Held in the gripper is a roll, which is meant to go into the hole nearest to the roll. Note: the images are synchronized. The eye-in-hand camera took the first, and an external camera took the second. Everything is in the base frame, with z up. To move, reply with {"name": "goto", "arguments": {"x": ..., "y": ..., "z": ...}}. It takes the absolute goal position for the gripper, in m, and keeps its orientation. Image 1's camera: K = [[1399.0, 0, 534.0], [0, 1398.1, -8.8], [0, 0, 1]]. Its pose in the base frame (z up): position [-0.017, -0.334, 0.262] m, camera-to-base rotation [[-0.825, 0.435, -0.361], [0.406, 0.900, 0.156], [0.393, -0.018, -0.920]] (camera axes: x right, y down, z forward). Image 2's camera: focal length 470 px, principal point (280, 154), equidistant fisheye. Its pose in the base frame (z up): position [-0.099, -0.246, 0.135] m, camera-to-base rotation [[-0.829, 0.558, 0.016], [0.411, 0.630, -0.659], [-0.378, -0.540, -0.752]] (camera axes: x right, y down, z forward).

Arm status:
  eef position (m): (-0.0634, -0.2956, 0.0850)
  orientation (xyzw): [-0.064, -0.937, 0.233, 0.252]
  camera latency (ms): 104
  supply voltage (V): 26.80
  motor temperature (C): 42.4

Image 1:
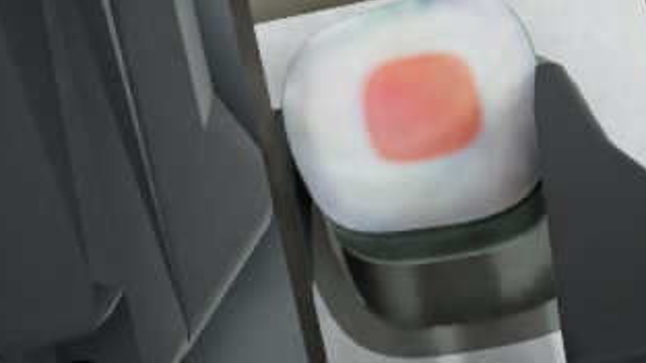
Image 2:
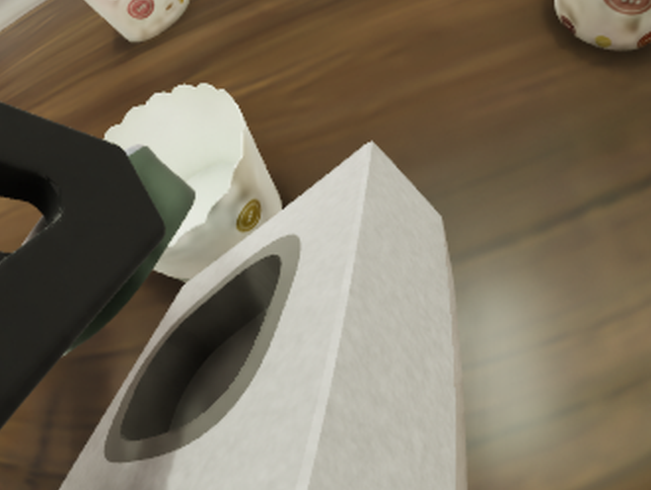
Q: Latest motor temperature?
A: 42.4 C
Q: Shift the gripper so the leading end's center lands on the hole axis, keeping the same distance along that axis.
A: {"name": "goto", "arguments": {"x": -0.0633, "y": -0.2944, "z": 0.0860}}
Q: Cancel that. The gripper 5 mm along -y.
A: {"name": "goto", "arguments": {"x": -0.0634, "y": -0.3006, "z": 0.0850}}
